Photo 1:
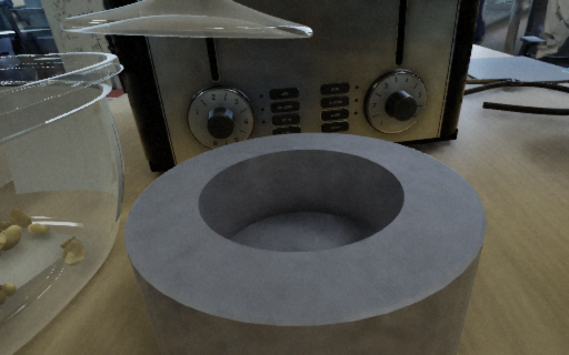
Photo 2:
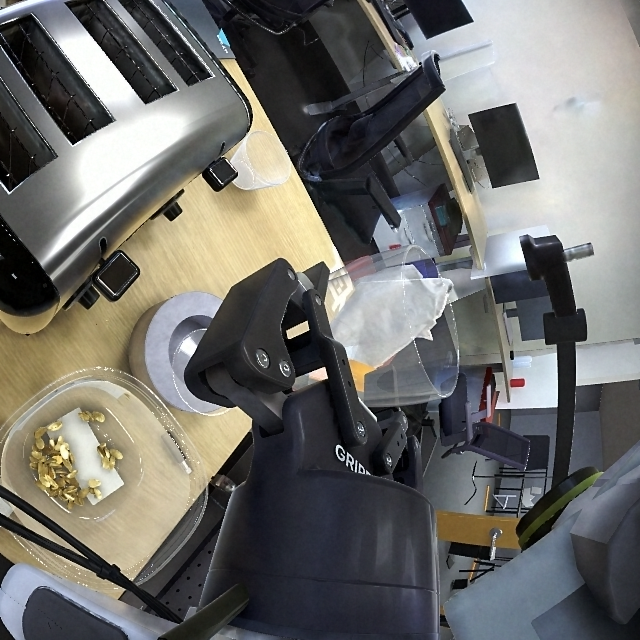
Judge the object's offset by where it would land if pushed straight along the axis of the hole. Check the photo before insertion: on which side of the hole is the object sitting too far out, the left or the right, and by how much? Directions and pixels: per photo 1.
The left, 32 mm
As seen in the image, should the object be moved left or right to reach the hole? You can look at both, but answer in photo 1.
Right
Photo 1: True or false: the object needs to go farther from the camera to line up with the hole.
False
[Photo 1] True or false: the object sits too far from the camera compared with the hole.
True
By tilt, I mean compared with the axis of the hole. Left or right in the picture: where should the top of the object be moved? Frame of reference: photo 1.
Left
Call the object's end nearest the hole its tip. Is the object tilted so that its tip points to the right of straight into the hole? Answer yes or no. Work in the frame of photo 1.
no
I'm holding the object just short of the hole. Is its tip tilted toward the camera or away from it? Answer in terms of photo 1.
Toward the camera.
